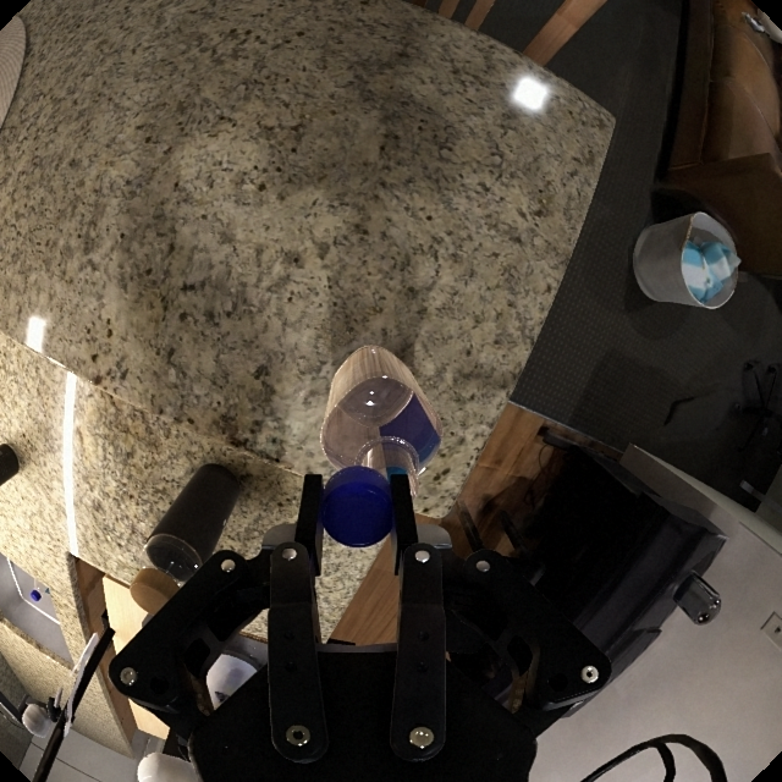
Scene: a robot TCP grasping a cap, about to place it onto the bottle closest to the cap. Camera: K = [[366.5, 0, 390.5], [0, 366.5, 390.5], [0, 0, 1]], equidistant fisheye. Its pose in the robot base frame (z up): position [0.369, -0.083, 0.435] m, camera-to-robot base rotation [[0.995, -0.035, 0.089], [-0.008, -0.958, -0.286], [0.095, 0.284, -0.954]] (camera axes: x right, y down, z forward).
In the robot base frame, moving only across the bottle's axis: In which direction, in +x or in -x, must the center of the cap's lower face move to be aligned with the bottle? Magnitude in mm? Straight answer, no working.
15 mm +x

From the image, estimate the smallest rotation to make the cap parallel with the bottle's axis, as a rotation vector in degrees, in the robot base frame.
[8, 1, 0]

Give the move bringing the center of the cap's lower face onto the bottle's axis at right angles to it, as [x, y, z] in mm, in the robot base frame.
[14.9, -0.6, 0.0]

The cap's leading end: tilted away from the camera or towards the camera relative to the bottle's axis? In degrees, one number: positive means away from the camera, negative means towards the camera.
8

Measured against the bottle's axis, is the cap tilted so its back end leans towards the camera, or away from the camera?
Towards

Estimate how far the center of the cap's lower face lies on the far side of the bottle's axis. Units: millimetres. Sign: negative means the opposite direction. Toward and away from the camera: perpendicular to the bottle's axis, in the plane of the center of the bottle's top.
-2

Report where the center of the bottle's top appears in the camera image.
(391, 487)

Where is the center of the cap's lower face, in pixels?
(358, 498)

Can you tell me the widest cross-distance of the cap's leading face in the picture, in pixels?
70

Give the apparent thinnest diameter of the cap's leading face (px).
62

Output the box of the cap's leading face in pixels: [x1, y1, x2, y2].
[323, 465, 392, 528]

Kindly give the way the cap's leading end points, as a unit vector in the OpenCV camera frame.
[-0.08, -0.14, 0.99]

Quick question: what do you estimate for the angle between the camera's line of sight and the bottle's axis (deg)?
32

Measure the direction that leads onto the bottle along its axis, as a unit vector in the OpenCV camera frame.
[-0.10, -0.28, 0.95]

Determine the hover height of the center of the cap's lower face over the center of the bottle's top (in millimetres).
8

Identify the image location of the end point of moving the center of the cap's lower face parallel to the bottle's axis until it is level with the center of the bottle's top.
(357, 488)
